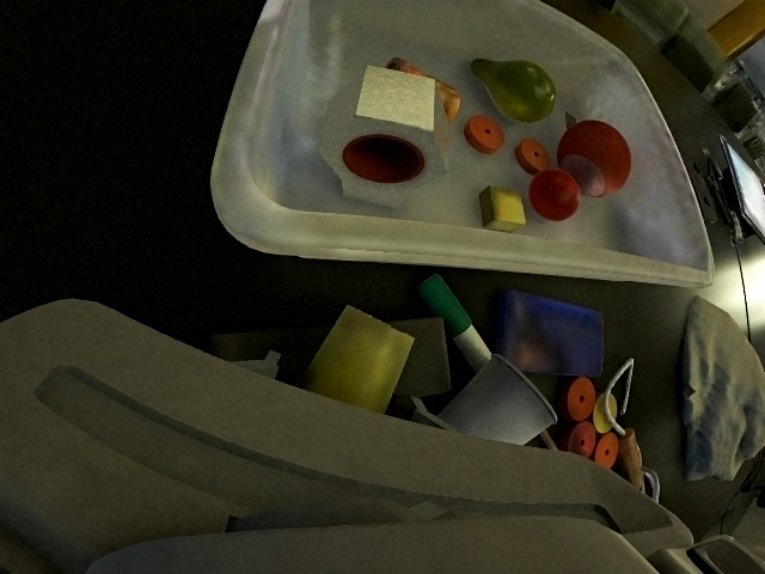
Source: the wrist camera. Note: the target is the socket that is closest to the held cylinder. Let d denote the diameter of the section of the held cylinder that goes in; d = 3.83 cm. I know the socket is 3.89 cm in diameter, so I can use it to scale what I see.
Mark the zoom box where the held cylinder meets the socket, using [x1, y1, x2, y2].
[110, 30, 540, 460]
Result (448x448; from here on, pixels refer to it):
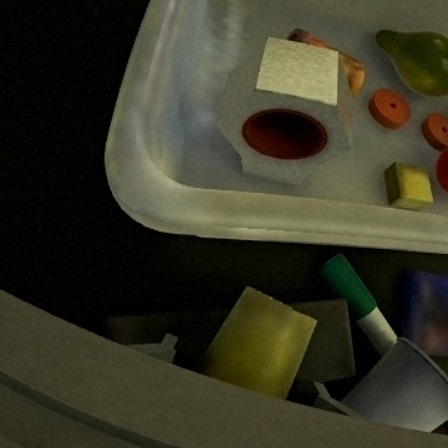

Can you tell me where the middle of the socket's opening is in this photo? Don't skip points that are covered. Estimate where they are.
(284, 136)

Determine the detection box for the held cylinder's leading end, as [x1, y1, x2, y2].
[246, 285, 317, 320]

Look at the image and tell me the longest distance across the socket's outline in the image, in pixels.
76 px

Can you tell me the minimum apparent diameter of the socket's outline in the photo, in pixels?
44 px

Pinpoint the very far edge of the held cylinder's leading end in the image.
(283, 303)

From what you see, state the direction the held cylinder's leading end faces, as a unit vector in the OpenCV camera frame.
[0.45, -0.89, 0.08]

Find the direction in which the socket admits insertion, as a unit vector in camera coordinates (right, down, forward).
[0.11, -0.96, 0.27]

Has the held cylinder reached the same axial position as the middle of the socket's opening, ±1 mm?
no

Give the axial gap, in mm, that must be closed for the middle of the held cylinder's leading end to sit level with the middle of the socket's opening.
86.5 mm

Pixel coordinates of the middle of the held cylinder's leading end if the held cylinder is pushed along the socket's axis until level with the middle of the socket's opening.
(300, 130)

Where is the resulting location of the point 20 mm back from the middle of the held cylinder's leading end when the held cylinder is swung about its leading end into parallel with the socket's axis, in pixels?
(276, 352)

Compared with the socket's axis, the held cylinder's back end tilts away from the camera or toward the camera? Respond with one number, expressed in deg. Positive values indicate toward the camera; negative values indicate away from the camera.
-11

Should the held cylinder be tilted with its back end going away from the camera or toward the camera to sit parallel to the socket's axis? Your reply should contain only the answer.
toward

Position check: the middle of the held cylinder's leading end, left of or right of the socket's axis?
right

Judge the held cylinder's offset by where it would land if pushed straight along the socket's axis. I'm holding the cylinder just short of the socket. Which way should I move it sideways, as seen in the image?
Left.

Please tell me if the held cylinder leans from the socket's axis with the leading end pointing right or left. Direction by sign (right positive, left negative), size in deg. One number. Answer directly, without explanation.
20

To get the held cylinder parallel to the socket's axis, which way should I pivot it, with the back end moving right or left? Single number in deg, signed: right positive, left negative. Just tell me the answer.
20

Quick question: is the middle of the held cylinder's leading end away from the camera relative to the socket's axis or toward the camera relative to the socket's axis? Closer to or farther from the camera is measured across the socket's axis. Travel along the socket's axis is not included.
toward

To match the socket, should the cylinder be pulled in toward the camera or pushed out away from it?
Pushed out
